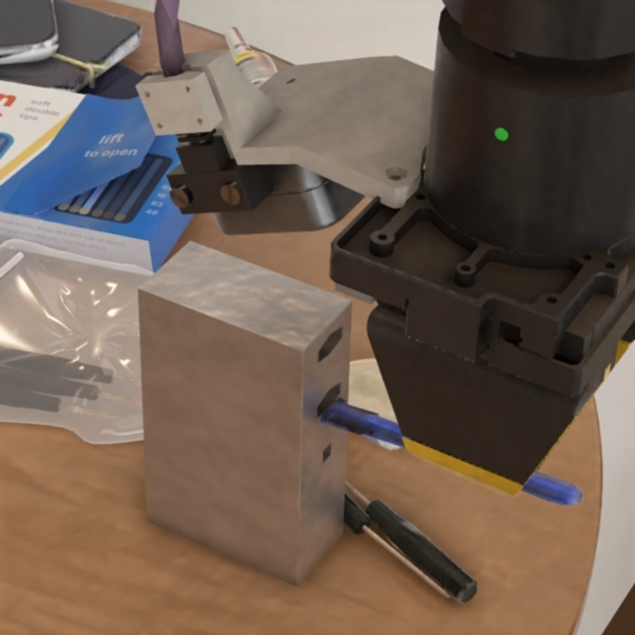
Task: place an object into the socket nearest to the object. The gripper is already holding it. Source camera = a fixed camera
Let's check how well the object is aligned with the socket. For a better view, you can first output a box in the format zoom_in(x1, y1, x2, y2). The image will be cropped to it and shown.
zoom_in(290, 350, 430, 490)
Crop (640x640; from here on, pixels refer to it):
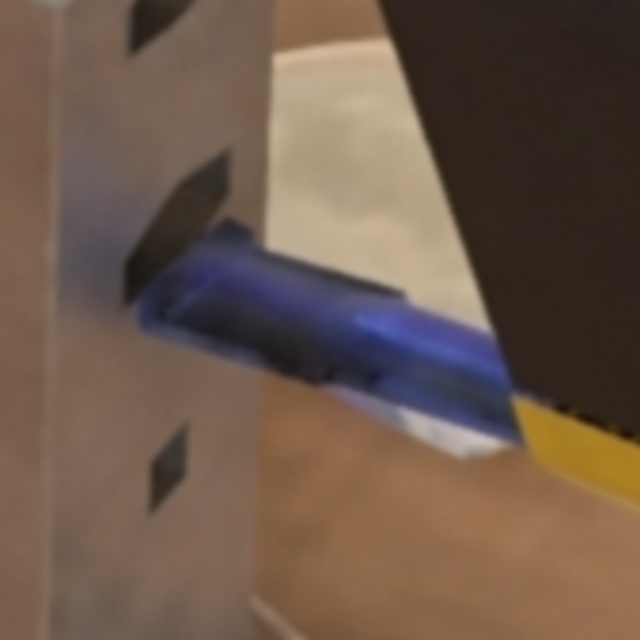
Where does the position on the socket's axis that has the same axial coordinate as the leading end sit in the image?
(187,230)
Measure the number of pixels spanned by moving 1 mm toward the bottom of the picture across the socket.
15.7
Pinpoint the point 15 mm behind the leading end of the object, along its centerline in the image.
(386,343)
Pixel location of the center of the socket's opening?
(176,226)
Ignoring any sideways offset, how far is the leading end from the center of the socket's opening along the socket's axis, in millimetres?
0.8 mm
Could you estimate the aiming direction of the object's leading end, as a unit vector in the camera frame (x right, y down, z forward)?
[-0.86, -0.28, 0.42]
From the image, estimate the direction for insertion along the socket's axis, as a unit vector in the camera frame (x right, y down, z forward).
[-0.86, -0.32, 0.39]
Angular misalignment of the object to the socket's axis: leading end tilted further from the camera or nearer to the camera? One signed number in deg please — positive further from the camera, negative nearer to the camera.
2
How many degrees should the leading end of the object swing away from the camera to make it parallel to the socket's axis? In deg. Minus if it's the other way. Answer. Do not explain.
-2
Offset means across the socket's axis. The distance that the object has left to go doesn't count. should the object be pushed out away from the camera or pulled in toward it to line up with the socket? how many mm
pulled in toward the camera, 1.5 mm
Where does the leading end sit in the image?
(180,272)
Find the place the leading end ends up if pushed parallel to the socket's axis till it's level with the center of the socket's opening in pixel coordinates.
(168,268)
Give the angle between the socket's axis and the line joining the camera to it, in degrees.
68
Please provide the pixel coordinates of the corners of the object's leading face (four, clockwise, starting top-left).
(135,292), (225,213), (223,252), (134,332)
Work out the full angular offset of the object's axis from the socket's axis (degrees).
3
